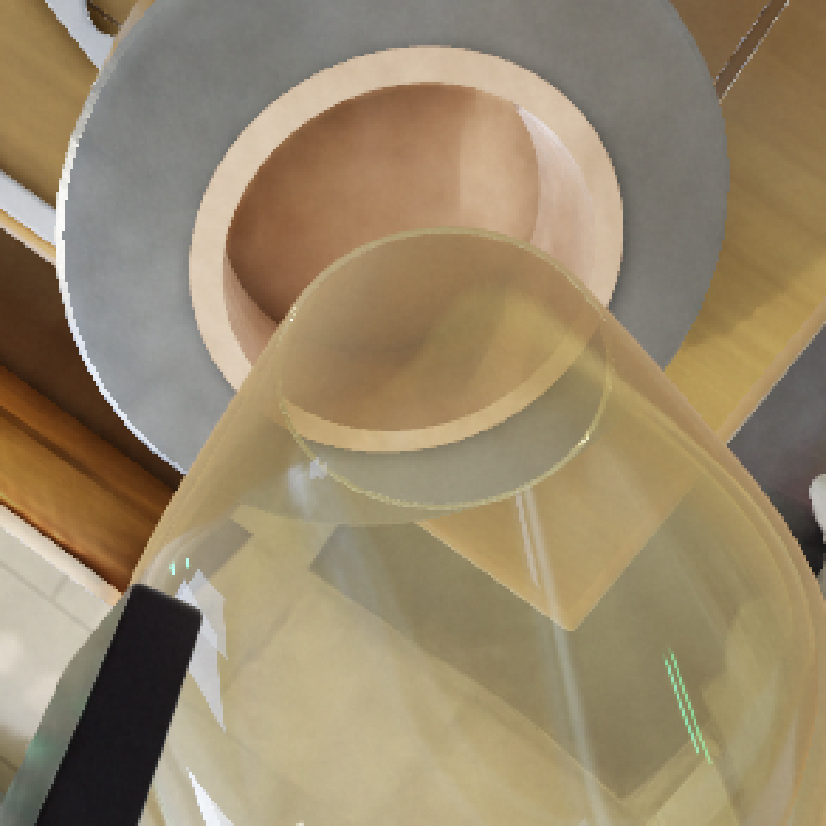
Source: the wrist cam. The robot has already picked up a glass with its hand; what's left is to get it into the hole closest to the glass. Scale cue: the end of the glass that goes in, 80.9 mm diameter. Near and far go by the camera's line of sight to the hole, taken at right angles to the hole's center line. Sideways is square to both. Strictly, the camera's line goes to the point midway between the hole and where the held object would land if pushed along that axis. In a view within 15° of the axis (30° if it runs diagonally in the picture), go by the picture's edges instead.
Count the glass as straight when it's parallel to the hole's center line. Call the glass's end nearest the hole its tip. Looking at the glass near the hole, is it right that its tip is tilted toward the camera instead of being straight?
No
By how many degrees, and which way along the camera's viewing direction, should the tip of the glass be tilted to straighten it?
5° toward the camera
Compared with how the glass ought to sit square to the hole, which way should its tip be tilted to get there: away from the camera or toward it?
Toward it
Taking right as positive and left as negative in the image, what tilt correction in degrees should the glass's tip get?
-11°
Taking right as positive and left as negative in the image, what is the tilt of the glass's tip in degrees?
11°
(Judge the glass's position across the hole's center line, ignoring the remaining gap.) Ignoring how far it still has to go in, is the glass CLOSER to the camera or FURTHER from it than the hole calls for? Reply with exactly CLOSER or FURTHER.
FURTHER
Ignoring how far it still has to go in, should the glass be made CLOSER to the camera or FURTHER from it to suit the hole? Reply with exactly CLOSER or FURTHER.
CLOSER
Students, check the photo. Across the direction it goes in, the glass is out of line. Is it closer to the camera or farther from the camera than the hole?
Farther
